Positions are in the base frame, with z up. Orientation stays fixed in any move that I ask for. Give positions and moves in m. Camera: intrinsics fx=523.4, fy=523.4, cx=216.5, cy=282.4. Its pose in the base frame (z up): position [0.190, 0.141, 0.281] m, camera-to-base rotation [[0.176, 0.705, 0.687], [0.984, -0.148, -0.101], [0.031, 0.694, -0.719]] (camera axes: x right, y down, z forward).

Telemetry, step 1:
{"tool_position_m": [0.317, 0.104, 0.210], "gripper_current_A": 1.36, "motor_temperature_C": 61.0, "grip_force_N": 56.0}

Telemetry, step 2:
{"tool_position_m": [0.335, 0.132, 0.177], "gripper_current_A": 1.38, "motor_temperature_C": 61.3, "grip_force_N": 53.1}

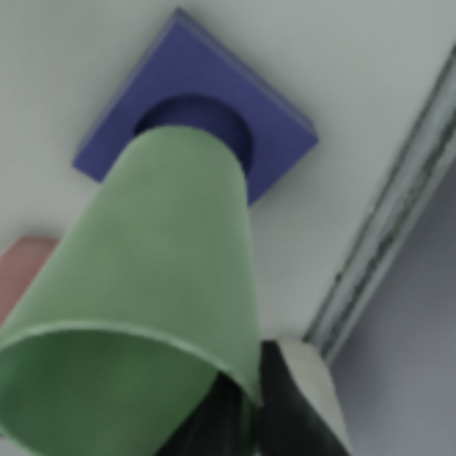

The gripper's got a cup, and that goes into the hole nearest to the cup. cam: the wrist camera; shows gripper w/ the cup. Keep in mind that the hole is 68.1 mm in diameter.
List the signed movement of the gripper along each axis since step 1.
[0.018, 0.028, -0.033]
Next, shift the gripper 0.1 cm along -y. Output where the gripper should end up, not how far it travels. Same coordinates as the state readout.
[0.335, 0.131, 0.177]
